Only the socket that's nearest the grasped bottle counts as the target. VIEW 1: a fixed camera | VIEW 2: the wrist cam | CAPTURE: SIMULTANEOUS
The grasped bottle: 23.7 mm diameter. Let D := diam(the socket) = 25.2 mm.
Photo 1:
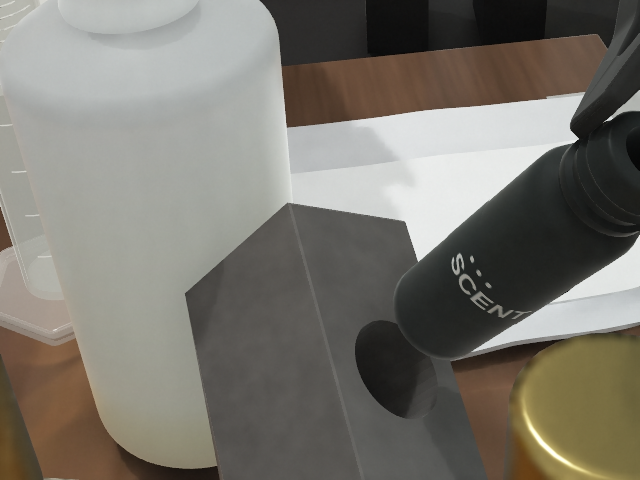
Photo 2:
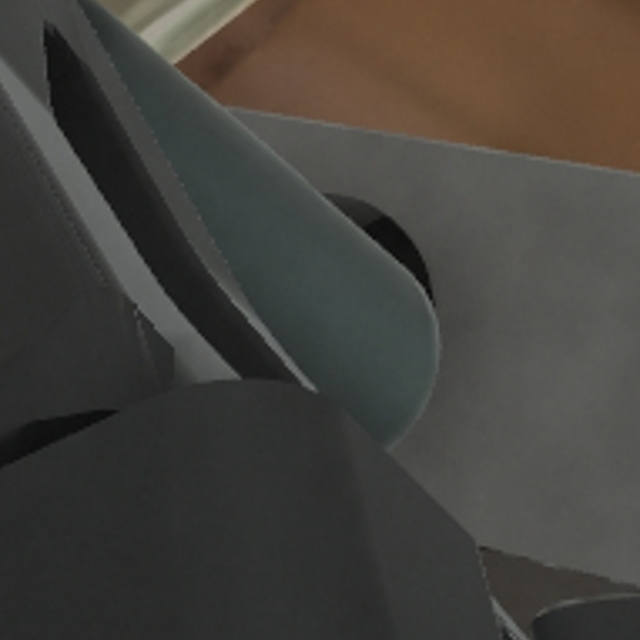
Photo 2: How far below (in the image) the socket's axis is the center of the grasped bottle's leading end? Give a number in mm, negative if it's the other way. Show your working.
Leading end at (333, 367), socket at (320, 315)
Gap along the axis ≈ 13.3 mm
Pushed straight in, it lands at (386, 367)
Its miss has a component of 49.6 px down in the image
Scale that way ≈ 9.83 px/mm
Offset = 49.6 / 9.83 = 5.0 mm
=> 5.0
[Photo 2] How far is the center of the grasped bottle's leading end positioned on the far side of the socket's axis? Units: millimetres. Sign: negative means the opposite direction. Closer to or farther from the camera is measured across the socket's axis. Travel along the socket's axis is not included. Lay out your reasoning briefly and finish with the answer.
Photo 2: leading end at (333, 367), socket at (320, 315)
Photo 1: leading end at (436, 313), socket at (397, 368)
Let g be the gap along the axis, d the offset away from photo 2's camera, and s the offset downward in photo 2
s ≈ 5.0 mm
In photo 2 it looks -1.5 mm out along the axis: 0.41 g + 0.91 d - 0.02 s = -1.5
In photo 1 it looks 14.5 mm out along the axis: 0.76 g - 0.17 d + 0.63 s = 14.5
Solving: g = 13.3 mm, d = -7.5 mm
=> -7.5
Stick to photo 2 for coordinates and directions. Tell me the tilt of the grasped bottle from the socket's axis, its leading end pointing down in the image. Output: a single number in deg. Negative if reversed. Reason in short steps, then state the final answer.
Leading end at (333, 367)
10 mm back along its center line: (287, 331)
If it were straight, that would be at (290, 366)
The difference has a component of 34.5 px up in the image
At about 10.75 px/mm, that's 34.5 / 10.75 = 3.2 mm
Its back end leans asin(3.2 / 10) = 19° that way, so its leading end points down in the image
=> 19
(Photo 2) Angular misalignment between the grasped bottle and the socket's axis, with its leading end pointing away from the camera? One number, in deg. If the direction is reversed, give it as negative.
-4
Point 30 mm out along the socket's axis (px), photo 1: (486, 312)
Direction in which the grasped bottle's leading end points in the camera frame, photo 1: [-0.35, 0.39, 0.85]
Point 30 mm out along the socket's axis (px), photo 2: (188, 308)
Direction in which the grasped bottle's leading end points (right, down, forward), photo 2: [0.52, 0.45, 0.73]
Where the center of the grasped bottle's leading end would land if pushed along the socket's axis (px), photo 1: (399, 337)
